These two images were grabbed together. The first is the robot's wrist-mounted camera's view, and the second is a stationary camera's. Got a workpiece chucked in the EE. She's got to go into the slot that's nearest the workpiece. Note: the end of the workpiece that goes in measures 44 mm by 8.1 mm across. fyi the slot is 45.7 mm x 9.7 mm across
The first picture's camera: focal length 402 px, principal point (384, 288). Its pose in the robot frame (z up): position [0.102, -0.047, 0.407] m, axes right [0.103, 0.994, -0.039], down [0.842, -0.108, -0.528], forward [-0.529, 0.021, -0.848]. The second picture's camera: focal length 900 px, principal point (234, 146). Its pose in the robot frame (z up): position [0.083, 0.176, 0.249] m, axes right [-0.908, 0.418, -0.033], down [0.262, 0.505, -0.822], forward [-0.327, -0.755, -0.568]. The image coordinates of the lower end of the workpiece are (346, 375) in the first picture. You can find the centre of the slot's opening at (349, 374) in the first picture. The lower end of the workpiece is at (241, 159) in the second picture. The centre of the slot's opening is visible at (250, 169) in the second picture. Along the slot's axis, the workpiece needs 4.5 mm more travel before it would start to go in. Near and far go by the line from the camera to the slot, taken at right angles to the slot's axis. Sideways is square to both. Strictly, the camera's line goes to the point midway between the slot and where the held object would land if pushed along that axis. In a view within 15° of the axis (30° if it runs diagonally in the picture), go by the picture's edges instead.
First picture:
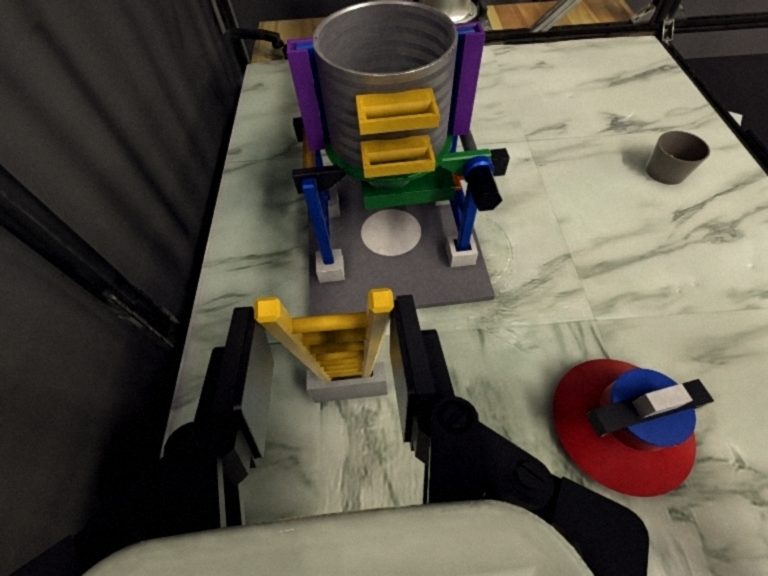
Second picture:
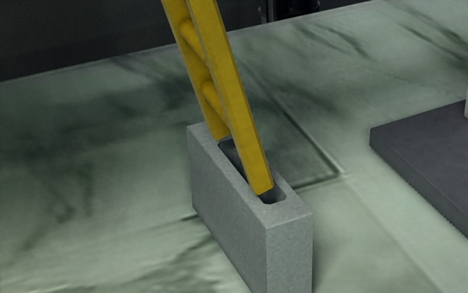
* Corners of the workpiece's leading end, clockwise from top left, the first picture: (322, 373), (369, 369), (370, 377), (322, 382)
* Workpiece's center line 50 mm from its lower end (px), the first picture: (344, 370)
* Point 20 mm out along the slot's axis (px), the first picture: (346, 366)
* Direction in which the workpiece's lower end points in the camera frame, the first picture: [-0.06, 0.30, 0.95]
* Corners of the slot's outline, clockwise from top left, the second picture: (215, 143), (237, 137), (289, 198), (265, 205)
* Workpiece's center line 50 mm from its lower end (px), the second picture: (208, 62)
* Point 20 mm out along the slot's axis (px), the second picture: (249, 126)
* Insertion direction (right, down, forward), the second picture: [0.03, 0.82, 0.57]
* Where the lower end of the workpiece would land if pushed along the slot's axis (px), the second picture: (241, 168)
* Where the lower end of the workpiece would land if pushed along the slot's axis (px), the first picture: (347, 377)
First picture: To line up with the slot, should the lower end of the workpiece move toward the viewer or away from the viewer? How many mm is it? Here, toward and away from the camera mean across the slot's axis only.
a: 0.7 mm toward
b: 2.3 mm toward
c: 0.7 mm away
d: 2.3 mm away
d
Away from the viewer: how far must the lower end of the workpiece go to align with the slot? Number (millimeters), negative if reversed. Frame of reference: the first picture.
2.3
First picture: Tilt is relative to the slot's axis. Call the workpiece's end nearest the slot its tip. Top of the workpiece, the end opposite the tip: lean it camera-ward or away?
Away
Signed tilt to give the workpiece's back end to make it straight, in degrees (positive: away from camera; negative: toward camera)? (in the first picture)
+15.7°
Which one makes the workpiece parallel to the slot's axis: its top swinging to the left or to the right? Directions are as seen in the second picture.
Right
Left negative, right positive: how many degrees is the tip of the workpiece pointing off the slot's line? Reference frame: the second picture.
12.0°
